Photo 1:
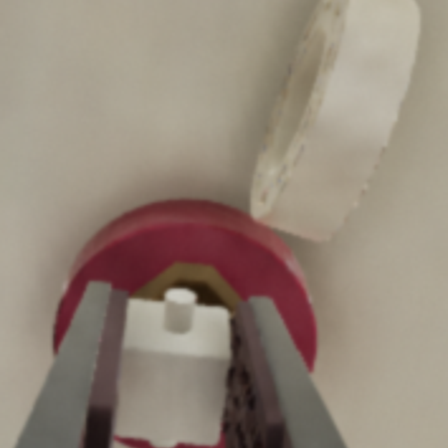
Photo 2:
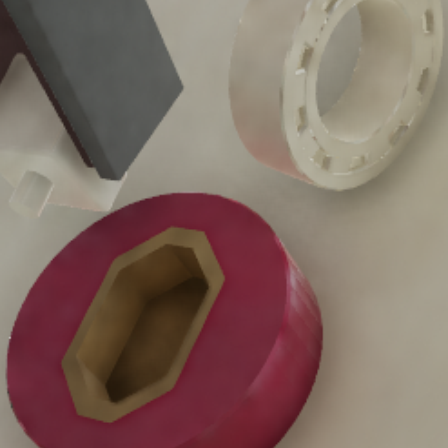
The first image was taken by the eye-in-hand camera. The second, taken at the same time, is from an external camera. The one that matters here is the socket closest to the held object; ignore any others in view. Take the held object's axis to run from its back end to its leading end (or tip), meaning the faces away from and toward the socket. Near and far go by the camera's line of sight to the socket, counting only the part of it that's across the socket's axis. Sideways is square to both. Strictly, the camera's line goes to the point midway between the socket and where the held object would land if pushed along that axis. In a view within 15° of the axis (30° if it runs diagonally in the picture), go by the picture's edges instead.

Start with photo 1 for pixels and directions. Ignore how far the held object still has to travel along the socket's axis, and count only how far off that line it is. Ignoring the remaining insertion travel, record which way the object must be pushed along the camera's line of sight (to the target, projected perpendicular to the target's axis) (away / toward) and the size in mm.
Away, 14 mm
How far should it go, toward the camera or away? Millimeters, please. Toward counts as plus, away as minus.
-14 mm
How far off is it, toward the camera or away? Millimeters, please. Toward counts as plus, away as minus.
+14 mm
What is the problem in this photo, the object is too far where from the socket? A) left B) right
A
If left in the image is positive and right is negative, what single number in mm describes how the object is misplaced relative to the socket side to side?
+2 mm
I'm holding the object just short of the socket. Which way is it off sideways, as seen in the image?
Left.
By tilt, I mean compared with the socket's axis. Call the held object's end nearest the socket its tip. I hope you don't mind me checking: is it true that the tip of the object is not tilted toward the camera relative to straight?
No
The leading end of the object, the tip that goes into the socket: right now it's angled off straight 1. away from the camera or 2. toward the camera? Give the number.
2
